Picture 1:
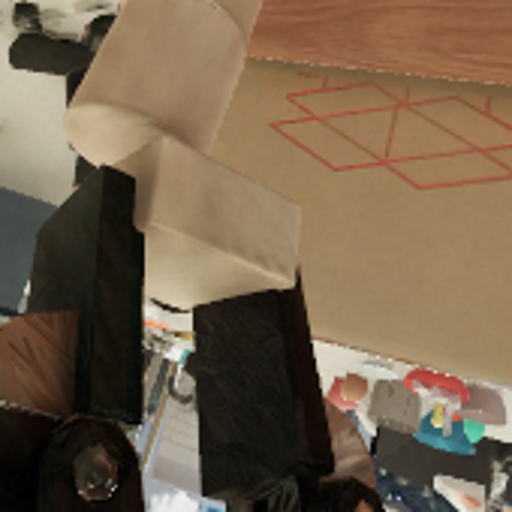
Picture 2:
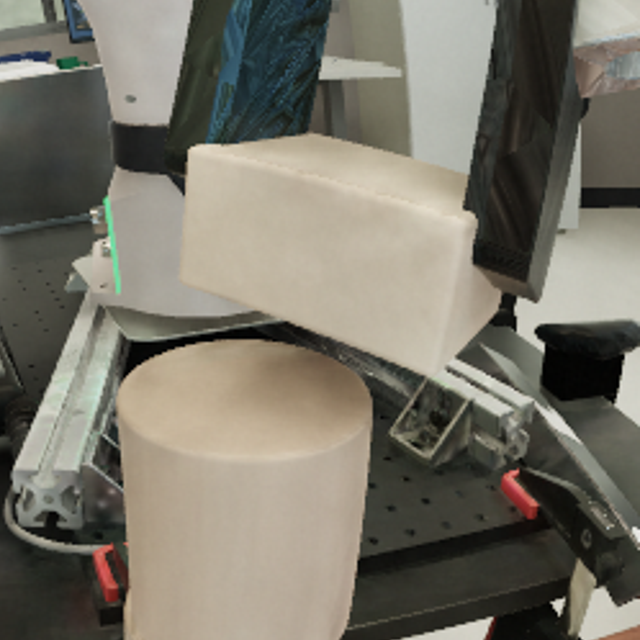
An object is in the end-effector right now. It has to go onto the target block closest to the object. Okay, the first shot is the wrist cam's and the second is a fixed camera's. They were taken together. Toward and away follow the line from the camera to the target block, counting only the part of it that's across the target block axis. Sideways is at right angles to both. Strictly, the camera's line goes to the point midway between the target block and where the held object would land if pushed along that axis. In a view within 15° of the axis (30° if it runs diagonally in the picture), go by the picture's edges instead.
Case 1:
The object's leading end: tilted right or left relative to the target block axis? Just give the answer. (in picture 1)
left

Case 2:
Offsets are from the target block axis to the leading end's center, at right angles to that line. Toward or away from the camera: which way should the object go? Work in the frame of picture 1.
Away from the camera

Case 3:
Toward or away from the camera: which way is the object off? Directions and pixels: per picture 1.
Toward the camera

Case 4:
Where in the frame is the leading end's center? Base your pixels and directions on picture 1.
(183, 195)

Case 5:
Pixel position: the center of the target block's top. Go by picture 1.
(130, 152)

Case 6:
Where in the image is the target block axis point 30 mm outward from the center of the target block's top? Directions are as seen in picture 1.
(67, 295)

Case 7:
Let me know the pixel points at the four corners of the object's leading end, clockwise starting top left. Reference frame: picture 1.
(71, 186), (164, 129), (303, 204), (196, 241)

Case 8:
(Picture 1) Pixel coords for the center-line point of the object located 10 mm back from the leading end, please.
(173, 247)

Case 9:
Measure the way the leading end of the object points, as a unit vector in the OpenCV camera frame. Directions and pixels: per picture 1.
[0.16, -0.87, 0.46]

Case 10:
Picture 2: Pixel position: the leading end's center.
(351, 297)

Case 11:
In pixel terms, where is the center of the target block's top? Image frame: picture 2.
(244, 388)

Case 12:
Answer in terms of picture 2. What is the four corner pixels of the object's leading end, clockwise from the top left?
(174, 285), (291, 241), (498, 314), (434, 383)

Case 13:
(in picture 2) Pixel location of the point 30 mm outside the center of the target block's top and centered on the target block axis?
(226, 106)

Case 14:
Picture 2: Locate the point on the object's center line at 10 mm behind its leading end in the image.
(365, 210)

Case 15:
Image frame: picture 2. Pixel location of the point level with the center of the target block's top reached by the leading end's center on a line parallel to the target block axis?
(349, 363)

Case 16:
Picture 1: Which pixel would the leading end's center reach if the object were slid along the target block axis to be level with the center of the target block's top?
(196, 158)

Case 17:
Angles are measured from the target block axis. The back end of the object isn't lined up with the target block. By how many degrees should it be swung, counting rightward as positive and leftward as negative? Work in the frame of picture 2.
-9°

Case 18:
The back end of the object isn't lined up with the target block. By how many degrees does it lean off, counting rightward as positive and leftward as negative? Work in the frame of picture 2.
+9°
